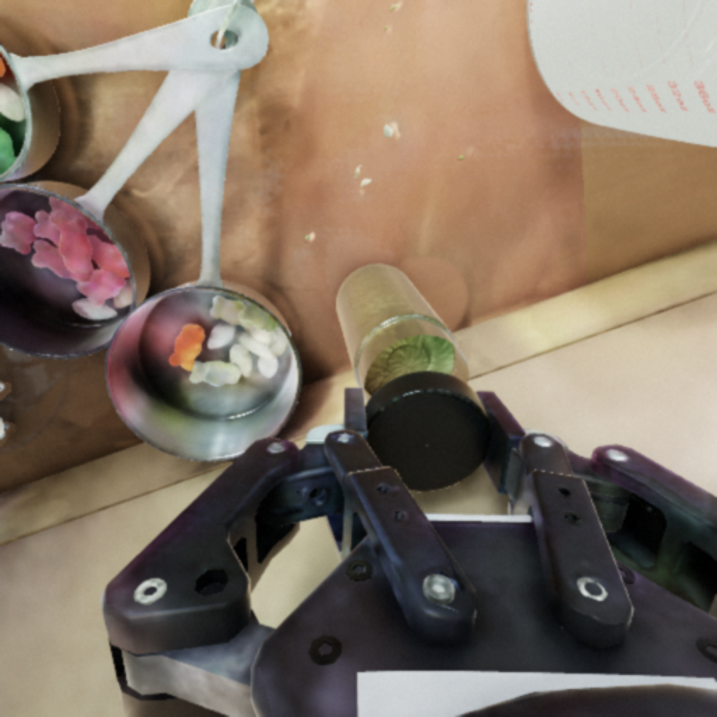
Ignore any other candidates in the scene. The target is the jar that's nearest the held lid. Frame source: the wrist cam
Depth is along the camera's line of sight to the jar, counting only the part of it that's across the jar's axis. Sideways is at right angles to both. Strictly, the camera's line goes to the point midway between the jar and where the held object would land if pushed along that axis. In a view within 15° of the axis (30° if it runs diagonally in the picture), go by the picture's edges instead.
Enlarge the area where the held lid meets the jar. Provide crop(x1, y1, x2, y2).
crop(280, 290, 510, 520)
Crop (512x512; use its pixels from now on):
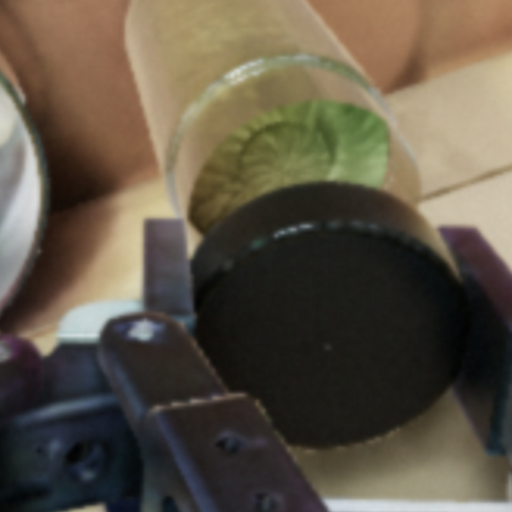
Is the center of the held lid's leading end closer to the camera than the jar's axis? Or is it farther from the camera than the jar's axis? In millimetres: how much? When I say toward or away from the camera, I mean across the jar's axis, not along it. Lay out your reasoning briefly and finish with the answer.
Leading end at (316, 297), jar at (286, 171)
Gap along the axis ≈ 21.4 mm
Pushed straight on, it lands at (284, 228)
Its miss has a component of 50.4 px farther from the camera
Scale that way ≈ 4.57 px/mm
Offset = 50.4 / 4.57 = 11.0 mm
Answer: 11.0 mm farther
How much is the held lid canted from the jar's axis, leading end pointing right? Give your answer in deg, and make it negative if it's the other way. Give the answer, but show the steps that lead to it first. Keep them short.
Leading end at (316, 297)
10 mm back along its center line: (325, 336)
If it were straight, that would be at (333, 335)
The difference has a component of 7.7 px left
At about 6.41 px/mm, that's 7.7 / 6.41 = 1.2 mm
Its tail end leans asin(1.2 / 10) = 7° that way, so its leading end points right
Answer: 7
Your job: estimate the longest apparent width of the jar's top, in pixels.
209
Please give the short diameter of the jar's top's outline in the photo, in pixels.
175
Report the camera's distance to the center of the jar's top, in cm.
17.4 cm
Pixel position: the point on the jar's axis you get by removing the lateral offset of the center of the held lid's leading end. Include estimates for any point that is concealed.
(319, 236)
